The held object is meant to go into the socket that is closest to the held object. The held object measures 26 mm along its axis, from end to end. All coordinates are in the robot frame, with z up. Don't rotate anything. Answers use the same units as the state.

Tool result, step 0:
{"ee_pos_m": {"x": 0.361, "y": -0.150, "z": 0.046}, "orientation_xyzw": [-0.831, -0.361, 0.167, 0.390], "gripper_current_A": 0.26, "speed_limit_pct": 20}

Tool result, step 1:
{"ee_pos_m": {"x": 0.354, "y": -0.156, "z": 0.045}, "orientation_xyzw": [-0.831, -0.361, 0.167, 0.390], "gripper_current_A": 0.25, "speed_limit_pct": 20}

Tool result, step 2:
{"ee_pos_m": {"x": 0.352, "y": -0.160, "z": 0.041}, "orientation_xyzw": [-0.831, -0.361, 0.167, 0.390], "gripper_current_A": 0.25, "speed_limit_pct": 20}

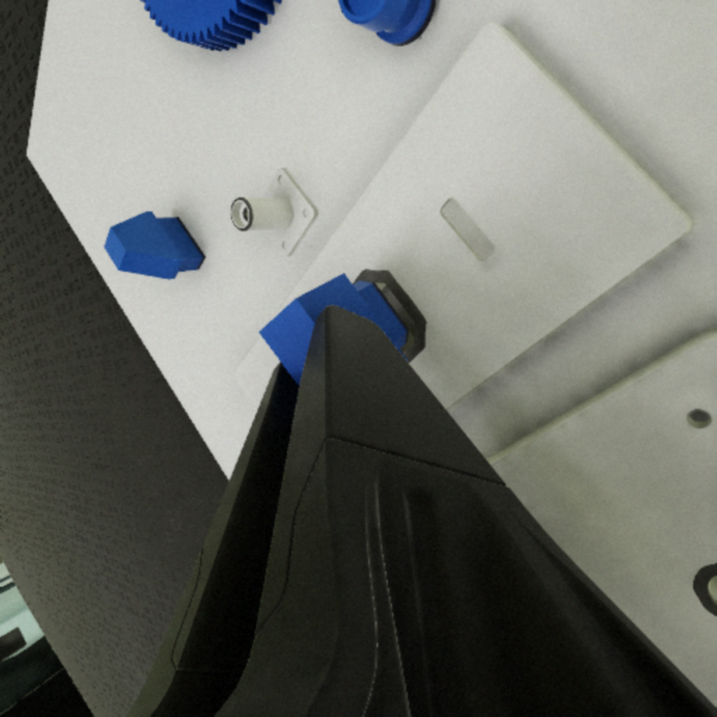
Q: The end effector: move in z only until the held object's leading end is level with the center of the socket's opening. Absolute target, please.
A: {"x": 0.352, "y": -0.160, "z": 0.034}
